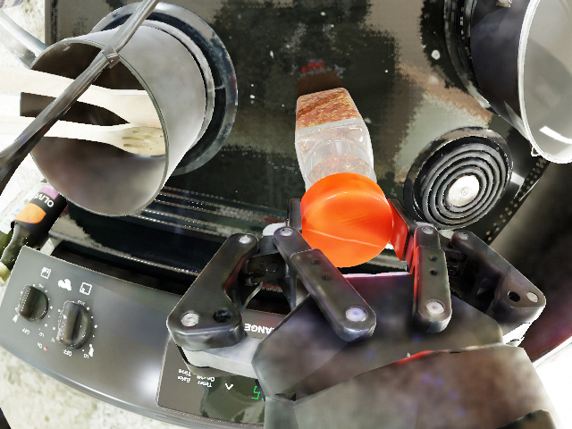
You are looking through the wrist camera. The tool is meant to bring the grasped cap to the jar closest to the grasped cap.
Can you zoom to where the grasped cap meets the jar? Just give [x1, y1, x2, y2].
[240, 140, 380, 280]
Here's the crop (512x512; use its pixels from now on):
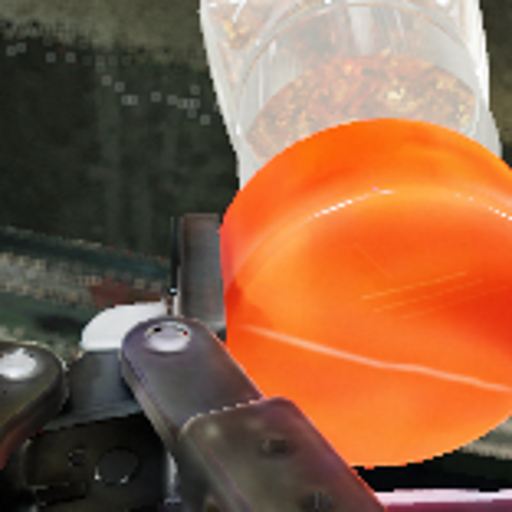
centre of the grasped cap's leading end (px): [376, 263]
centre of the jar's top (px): [371, 171]
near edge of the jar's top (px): [349, 56]
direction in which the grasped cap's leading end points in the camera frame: [0.02, -0.58, 0.82]
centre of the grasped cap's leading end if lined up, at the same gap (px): [387, 260]
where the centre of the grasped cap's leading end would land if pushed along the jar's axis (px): [360, 174]
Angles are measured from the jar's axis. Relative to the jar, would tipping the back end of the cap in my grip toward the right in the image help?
No
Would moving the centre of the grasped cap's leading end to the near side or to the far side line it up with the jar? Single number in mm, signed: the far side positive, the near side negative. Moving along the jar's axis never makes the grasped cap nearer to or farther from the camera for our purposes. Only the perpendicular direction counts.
-0.2
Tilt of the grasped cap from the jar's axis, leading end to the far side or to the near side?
far side
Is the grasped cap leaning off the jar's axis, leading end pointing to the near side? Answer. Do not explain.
no
